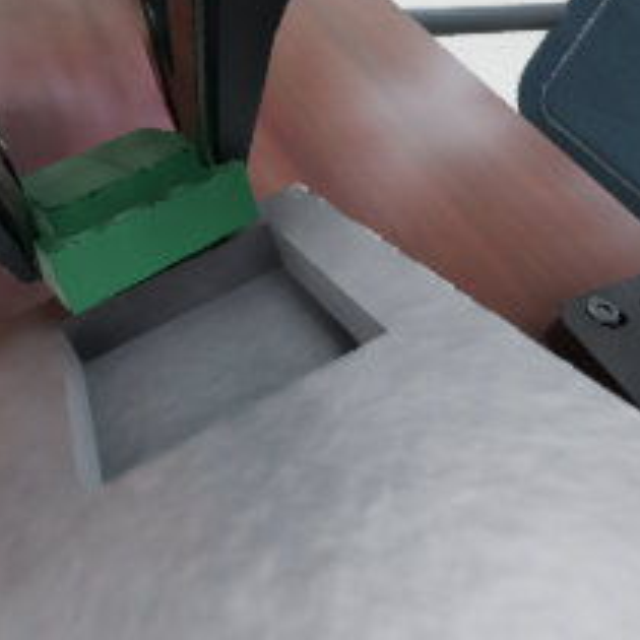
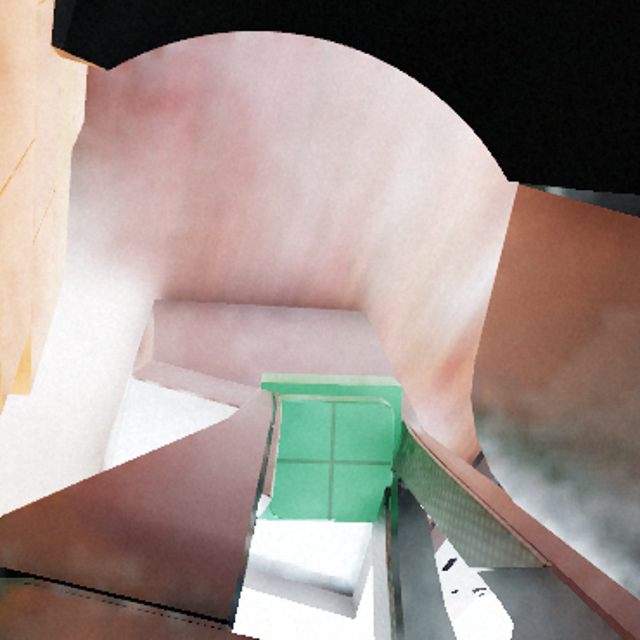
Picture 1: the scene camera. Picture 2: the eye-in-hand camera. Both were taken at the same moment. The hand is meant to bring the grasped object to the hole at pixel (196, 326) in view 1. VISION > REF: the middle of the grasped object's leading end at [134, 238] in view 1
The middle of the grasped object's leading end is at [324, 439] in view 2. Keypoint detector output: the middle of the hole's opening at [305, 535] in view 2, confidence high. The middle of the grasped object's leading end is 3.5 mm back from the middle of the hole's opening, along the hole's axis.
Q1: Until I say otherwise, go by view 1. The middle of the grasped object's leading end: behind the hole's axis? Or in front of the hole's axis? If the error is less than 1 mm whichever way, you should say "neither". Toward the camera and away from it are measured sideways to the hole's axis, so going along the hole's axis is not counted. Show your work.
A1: View 1: leading end at [134, 238], hole at [196, 326]
View 2: leading end at [324, 439], hole at [305, 535]
Let g be the gap along the axis, d the offset away from view 1's camera, and s the offset to the right in view 1
s ≈ -2.9 mm
In view 1 it looks 17.3 mm out along the axis: 0.84 g + 0.54 d + 0.01 s = 17.3
In view 2 it looks -21.1 mm out along the axis: 0.5 g - 0.83 d + 0.24 s = -21.1
Solving: g = 3.5 mm, d = 26.7 mm
Answer: behind
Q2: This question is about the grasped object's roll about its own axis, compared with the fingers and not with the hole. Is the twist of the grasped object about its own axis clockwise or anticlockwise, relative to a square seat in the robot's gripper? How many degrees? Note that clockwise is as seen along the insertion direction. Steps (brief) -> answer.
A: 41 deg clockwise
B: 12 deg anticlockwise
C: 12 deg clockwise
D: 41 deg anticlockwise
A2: Across its leading end, its midline runs from [45, 282] to [212, 199]
Square in the fingers, that would run from [42, 275] to [220, 203]
So it's rolled about 12° anticlockwise
Answer: B
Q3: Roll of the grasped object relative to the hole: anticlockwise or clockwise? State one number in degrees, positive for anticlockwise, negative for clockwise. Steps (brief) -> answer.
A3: Across its leading end, its midline runs from [45, 282] to [212, 199]
Matched to the hole, that would run from [42, 275] to [220, 204]
So it's rolled about 13° anticlockwise
Answer: 13
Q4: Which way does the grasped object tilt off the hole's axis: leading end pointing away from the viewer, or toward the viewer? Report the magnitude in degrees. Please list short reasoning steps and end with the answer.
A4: Leading end at [134, 238]
10 mm back along its center line: [113, 184]
If it were straight, that would be at [109, 186]
The difference has a component of 0.7 px away from the viewer
At about 1.92 px/mm, that's 0.7 / 1.92 = 0.4 mm
Its back end leans asin(0.4 / 10) = 2° that way, so its leading end points toward the viewer
Answer: toward, 2 deg
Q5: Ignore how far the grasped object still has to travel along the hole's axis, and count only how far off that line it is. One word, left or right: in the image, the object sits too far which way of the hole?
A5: left
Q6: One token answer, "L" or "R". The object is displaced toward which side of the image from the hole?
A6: L
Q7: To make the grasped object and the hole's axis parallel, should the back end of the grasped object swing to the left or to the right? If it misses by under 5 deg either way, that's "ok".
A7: ok
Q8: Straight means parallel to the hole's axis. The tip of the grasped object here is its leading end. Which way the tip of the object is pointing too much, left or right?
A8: It points too much to the left.
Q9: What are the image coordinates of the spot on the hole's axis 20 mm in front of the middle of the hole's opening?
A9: [136, 193]
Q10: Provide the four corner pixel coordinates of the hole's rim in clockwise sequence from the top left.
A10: [58, 322], [268, 222], [388, 331], [79, 496]
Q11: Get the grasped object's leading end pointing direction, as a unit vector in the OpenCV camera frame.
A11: [0.28, 0.89, 0.35]
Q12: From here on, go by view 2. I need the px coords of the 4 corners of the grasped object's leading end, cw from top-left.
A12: [261, 372], [392, 376], [387, 504], [257, 501]
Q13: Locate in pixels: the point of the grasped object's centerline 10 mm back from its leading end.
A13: [329, 454]
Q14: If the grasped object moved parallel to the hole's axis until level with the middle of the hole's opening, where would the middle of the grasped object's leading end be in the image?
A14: [324, 434]
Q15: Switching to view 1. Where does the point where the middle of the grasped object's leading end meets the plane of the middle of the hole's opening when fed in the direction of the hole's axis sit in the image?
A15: [142, 256]
